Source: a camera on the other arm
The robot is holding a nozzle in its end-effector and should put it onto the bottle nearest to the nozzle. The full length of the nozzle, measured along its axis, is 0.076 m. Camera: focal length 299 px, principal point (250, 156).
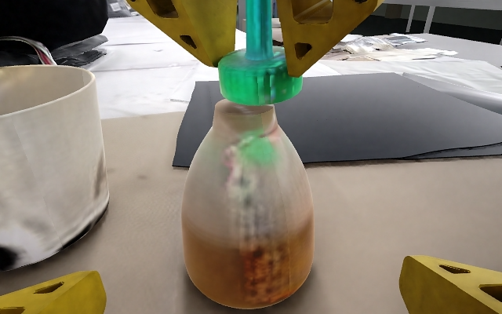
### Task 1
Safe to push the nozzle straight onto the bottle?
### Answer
No. Tilt the nozzle's top 4° right and 6° to the far side, pivoting on its lower end. Move the nozzle 7 mm left. Then slide it straight on.
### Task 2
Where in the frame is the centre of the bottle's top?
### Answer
(244, 104)
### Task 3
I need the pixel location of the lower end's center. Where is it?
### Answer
(261, 88)
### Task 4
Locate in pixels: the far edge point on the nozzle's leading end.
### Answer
(260, 74)
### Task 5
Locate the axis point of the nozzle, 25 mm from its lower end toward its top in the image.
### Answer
(257, 20)
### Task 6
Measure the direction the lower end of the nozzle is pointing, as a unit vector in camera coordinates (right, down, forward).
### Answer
[0.08, 0.81, 0.58]
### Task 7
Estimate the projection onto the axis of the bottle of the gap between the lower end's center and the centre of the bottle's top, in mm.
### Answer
7 mm
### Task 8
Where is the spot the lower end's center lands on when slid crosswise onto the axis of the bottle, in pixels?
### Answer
(244, 87)
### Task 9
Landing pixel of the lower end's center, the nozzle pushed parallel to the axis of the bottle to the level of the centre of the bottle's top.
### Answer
(261, 105)
